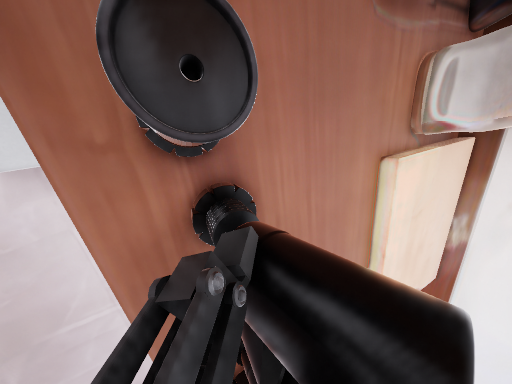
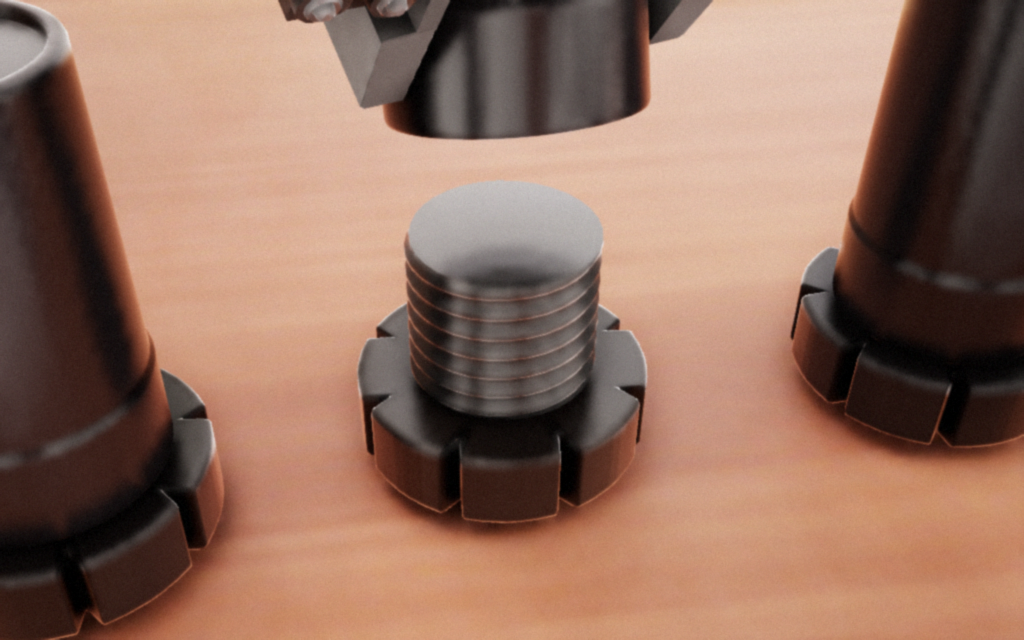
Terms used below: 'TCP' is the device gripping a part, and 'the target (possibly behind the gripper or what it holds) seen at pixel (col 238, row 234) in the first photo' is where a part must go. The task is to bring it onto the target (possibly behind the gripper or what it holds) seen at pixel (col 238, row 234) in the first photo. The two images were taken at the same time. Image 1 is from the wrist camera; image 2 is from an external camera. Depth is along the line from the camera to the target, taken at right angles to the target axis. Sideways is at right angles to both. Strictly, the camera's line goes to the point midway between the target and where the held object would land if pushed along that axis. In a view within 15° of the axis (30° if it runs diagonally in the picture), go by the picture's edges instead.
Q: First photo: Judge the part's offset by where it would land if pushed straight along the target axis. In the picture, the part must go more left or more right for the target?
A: More right

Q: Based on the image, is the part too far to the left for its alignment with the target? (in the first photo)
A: Yes

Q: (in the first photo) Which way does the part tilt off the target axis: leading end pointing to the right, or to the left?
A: Left

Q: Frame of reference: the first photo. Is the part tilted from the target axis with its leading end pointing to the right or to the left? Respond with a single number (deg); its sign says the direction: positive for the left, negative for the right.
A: 16
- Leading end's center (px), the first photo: (248, 258)
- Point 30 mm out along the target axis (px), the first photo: (256, 260)
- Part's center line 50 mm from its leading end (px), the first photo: (338, 322)
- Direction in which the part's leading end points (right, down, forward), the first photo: [-0.64, -0.12, 0.76]
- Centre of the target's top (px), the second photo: (505, 230)
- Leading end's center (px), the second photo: (517, 110)
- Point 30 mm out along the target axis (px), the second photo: (506, 73)
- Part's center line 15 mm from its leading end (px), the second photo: (509, 15)
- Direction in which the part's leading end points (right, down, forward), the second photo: [0.08, 0.93, 0.37]
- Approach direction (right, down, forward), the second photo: [-0.01, 0.80, 0.61]
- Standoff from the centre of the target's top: 24.6 mm
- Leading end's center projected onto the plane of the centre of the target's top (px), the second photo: (515, 237)
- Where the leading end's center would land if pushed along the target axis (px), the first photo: (235, 237)

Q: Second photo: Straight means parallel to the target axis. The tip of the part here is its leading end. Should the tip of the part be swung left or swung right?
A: It should be swung left.

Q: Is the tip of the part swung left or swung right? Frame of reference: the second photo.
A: It's swung right.
